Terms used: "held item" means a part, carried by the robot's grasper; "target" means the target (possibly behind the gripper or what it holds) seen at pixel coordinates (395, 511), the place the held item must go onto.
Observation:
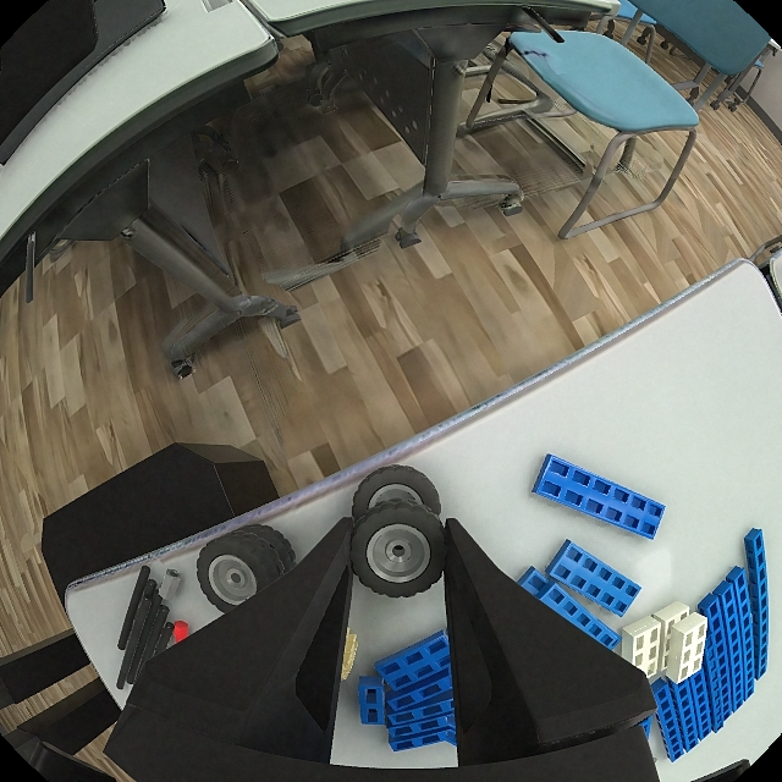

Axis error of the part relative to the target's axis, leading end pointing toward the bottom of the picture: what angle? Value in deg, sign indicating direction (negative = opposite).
-1

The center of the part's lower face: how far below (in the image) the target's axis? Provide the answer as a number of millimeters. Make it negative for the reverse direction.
9.7

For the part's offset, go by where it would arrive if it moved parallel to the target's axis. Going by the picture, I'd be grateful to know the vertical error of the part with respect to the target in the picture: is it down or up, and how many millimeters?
Down, 9.7 mm

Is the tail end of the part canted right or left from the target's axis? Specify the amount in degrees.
0°

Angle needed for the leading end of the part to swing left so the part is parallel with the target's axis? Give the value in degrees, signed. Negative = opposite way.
0
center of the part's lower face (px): (399,541)
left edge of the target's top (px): (351,510)
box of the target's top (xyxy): [352, 468, 439, 553]
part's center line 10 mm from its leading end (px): (398,550)
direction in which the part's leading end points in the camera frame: [0.04, 0.14, 0.99]

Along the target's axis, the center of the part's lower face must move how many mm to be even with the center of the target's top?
Unclear from nearly end-on: about 0 to 8 mm. A look from the side would help.
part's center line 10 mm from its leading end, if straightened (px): (398,549)
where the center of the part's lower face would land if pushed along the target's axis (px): (399,539)
